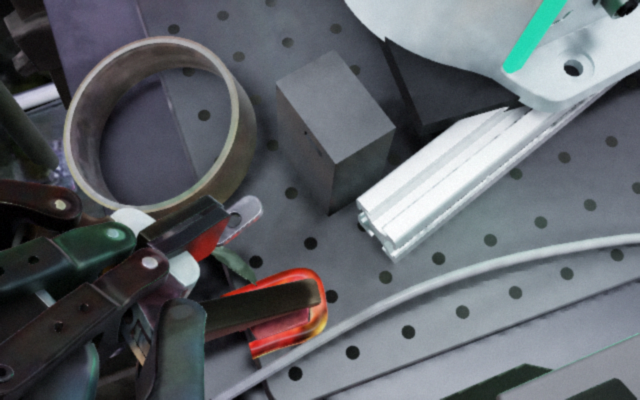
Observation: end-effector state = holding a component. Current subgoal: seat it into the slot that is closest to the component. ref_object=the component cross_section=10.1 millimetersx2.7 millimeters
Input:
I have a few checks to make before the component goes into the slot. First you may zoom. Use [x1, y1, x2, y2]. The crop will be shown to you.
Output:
[210, 80, 390, 260]
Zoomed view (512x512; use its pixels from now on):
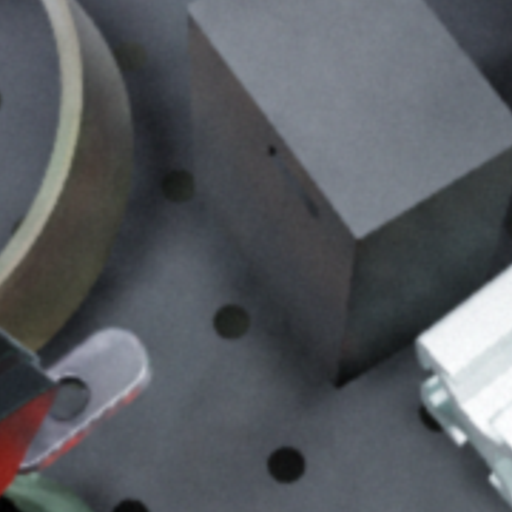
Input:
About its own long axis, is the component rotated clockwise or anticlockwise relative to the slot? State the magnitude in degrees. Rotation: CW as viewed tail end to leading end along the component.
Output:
anticlockwise, 5°
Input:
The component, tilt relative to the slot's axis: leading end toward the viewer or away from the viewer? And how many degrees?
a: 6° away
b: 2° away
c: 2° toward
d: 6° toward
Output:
d
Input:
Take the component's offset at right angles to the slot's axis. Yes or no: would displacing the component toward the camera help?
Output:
No
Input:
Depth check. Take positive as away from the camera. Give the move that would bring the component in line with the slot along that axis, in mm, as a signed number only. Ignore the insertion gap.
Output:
+5.6
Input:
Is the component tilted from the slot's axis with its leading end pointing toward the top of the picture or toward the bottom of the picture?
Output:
up
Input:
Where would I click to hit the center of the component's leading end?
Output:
(141, 343)
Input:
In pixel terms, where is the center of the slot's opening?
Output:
(292, 181)
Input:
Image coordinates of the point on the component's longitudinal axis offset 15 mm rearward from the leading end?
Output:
(49, 414)
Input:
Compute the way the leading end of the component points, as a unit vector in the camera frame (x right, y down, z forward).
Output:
[0.78, -0.61, 0.11]
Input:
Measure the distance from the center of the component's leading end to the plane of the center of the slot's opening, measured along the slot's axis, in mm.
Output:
30.3 mm
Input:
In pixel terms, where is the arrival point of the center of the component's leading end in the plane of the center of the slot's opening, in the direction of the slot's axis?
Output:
(333, 227)
